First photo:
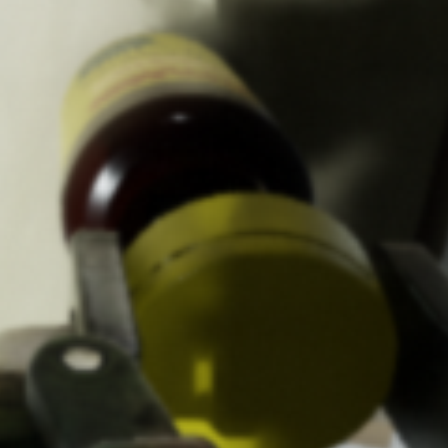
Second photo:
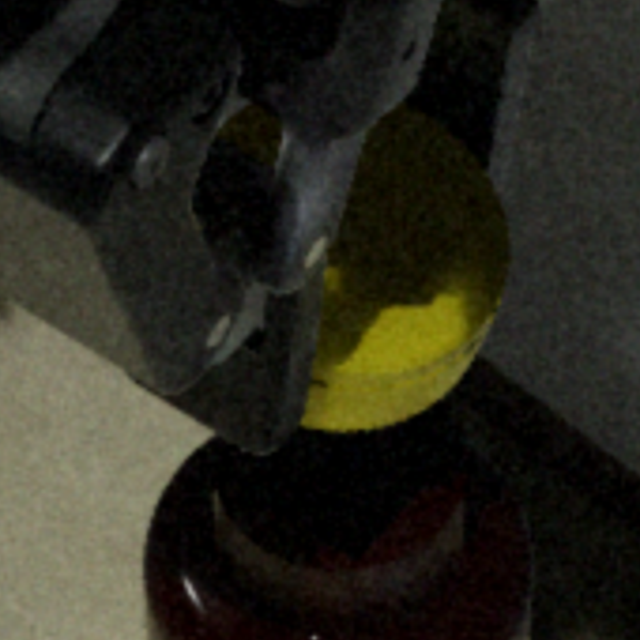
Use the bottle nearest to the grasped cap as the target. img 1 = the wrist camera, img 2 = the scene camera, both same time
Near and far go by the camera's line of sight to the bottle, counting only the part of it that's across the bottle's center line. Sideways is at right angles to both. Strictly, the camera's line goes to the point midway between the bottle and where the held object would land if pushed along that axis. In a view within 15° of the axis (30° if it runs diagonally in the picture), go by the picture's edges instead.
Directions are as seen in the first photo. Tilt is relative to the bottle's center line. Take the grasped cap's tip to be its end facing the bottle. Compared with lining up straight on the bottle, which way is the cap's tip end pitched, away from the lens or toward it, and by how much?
Toward the lens, 14°
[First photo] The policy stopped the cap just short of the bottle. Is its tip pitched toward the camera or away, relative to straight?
Its tip is pitched toward the camera.
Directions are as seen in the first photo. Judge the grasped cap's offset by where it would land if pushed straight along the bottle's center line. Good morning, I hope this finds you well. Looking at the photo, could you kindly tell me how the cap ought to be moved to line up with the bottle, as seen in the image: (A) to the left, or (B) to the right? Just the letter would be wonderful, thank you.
A
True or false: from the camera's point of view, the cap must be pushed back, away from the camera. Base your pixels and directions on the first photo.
True
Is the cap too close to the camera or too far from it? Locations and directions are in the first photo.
Too close
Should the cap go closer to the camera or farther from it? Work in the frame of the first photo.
Farther
